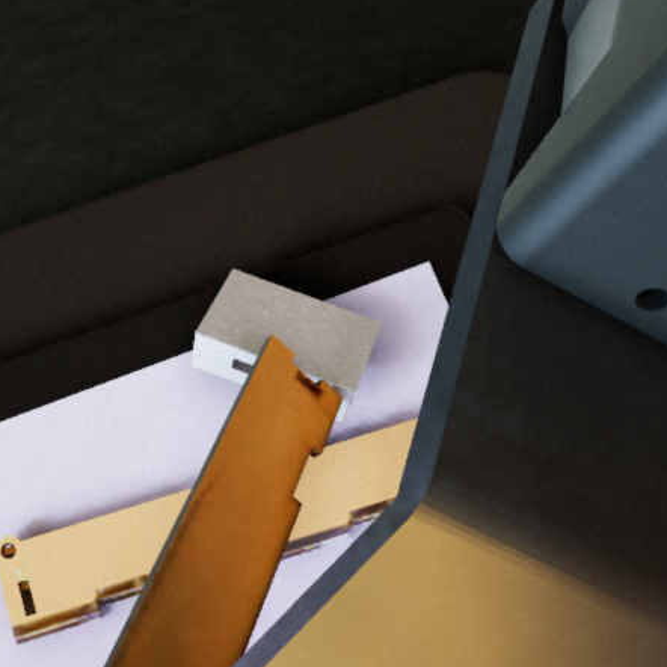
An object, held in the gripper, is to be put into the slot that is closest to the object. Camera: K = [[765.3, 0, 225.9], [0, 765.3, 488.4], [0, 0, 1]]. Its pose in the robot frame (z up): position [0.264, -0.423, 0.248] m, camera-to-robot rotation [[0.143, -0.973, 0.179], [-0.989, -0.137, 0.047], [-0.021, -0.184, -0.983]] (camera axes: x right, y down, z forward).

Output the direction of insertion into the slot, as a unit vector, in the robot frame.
[0.88, -0.22, -0.43]

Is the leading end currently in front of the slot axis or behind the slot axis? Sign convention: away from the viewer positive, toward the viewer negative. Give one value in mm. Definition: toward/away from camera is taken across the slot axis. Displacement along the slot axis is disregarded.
-11

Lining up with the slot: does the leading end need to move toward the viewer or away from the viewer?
Away

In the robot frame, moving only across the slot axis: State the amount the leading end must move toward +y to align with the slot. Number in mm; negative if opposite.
7

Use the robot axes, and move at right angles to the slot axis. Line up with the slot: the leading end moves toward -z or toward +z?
-z

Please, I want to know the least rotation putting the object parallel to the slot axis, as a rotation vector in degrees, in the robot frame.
[1, 2, 0]

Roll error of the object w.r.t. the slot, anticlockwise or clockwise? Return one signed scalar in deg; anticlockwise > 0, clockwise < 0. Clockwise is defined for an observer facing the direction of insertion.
-29

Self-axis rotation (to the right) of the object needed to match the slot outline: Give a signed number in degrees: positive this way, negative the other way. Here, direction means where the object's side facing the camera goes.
-29

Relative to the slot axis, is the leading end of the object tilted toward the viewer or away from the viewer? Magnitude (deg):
Toward, 2°

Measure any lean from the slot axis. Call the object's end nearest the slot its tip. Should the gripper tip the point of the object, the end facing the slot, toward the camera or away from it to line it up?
Away from it
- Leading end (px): (305, 368)
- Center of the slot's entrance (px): (277, 379)
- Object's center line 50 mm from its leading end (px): (238, 520)
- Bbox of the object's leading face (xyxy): [265, 334, 343, 401]
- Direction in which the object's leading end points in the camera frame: [0.35, -0.76, 0.54]
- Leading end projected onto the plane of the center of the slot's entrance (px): (308, 362)
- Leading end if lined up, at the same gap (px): (274, 386)
